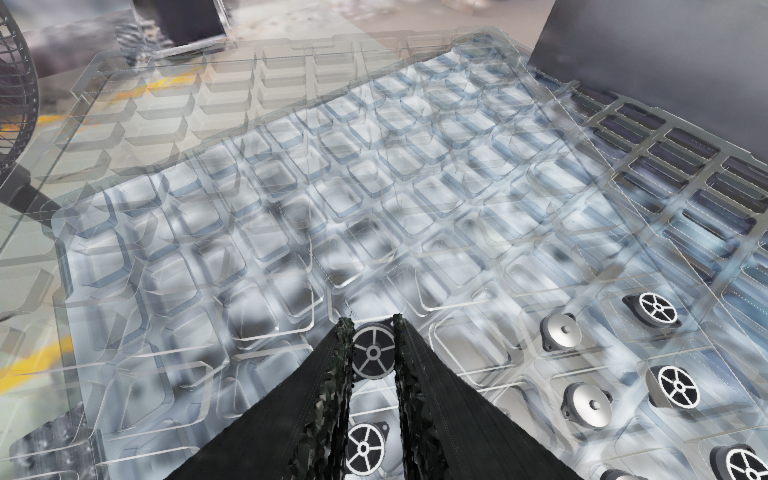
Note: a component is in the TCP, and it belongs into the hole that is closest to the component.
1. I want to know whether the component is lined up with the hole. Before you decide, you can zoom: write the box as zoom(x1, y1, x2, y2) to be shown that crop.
zoom(260, 240, 460, 440)
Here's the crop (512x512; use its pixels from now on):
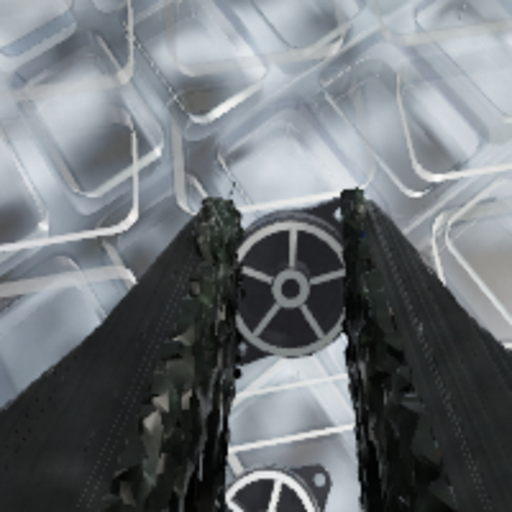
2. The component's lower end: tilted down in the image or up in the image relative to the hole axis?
up
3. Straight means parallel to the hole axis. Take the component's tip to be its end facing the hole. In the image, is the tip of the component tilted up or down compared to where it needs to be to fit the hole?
up
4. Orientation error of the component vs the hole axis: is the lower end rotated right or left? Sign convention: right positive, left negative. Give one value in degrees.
0
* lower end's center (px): (291, 276)
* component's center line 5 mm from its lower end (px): (291, 285)
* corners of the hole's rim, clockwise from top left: (176, 251), (388, 216), (420, 365), (185, 409)
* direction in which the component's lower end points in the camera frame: [-0.02, 0.14, 0.99]
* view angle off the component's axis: 14°
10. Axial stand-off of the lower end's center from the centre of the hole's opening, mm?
Unclear from nearly end-on: about 28 to 44 mm. A side view would help.
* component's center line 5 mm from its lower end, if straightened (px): (290, 270)
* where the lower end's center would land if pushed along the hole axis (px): (295, 306)
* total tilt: 23°
